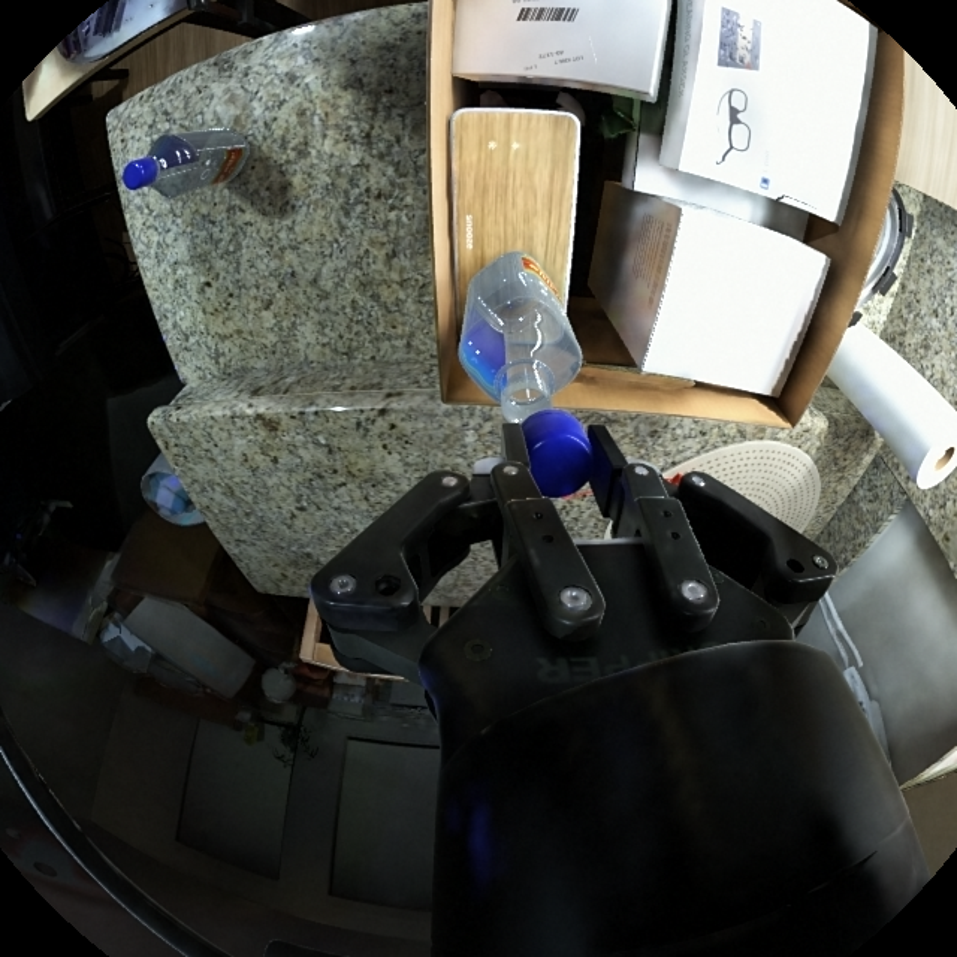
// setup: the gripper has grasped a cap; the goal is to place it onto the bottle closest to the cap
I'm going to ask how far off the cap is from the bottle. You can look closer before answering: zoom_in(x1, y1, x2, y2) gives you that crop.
zoom_in(400, 300, 620, 520)
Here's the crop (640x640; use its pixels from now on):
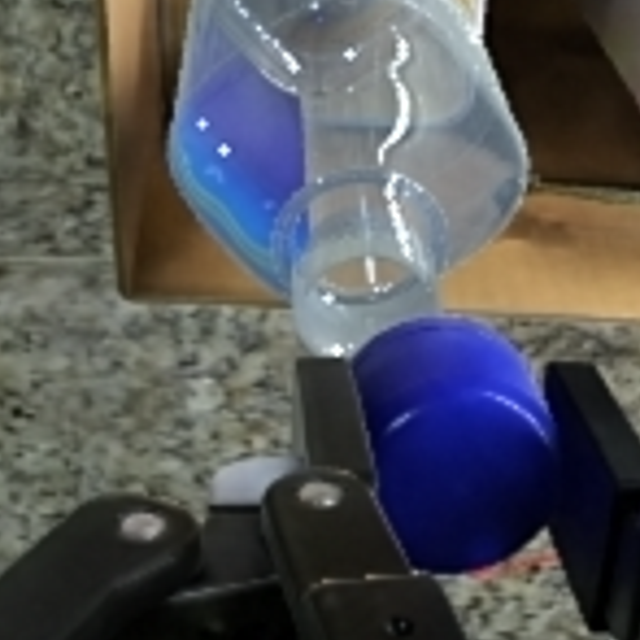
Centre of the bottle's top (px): [368, 312]
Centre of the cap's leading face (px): [433, 412]
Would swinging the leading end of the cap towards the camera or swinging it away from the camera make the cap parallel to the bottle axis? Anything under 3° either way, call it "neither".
Towards
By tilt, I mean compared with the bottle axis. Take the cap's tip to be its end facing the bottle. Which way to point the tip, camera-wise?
Toward the camera.
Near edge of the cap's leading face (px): [419, 317]
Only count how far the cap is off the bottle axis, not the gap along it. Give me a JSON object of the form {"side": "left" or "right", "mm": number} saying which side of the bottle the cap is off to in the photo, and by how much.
{"side": "right", "mm": 7.9}
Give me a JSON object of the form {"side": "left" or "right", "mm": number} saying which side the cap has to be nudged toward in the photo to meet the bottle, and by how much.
{"side": "left", "mm": 7.9}
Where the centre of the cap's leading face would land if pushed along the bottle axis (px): [413, 288]
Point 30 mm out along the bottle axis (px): [381, 429]
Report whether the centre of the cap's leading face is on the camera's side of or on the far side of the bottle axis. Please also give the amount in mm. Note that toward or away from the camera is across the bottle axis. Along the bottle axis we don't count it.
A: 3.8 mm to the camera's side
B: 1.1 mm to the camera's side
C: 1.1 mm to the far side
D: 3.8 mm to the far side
A
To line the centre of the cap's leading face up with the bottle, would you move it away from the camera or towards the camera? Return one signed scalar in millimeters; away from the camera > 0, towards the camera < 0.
3.8
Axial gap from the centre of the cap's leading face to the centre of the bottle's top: 32.1 mm
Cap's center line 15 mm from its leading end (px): [450, 463]
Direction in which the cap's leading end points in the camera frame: [-0.01, -0.53, 0.85]
